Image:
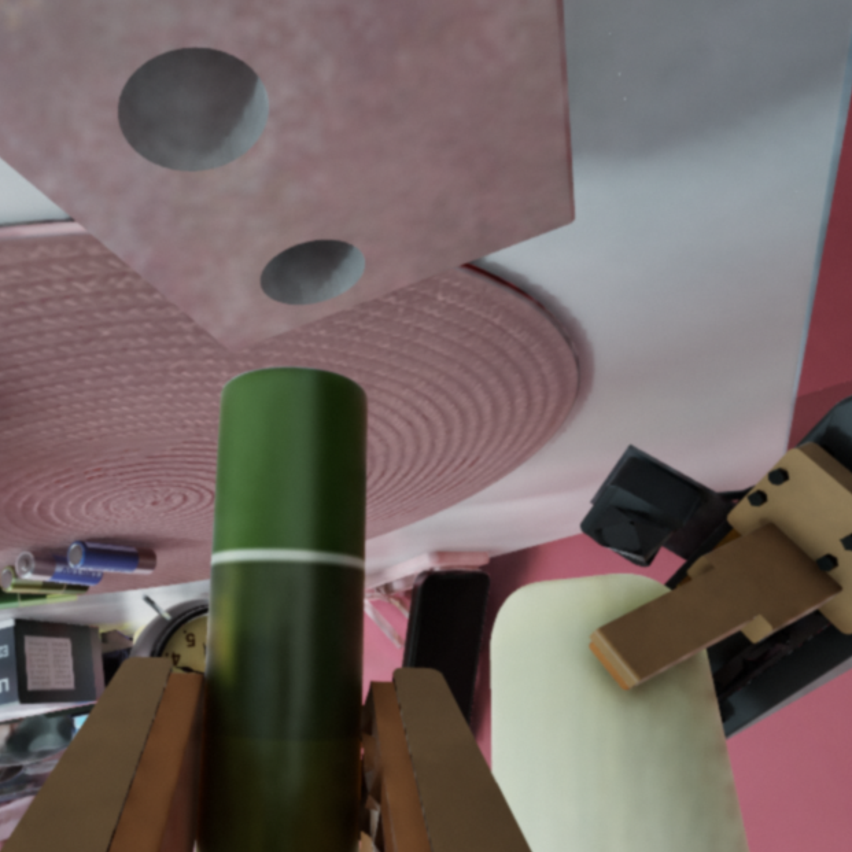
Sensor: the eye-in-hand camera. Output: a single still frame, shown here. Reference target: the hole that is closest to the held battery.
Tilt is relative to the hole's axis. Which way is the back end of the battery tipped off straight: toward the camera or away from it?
The back end is tipped away from the camera.
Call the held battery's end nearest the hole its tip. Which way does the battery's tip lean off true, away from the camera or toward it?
Toward
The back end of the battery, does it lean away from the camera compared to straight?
Yes
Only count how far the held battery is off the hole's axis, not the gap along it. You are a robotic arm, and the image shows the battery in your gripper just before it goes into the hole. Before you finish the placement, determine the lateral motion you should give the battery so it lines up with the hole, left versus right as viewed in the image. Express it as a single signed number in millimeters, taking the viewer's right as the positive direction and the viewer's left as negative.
-5.3 mm
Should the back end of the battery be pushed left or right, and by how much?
Right, 12.1°
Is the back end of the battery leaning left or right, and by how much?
Left, 12.1°
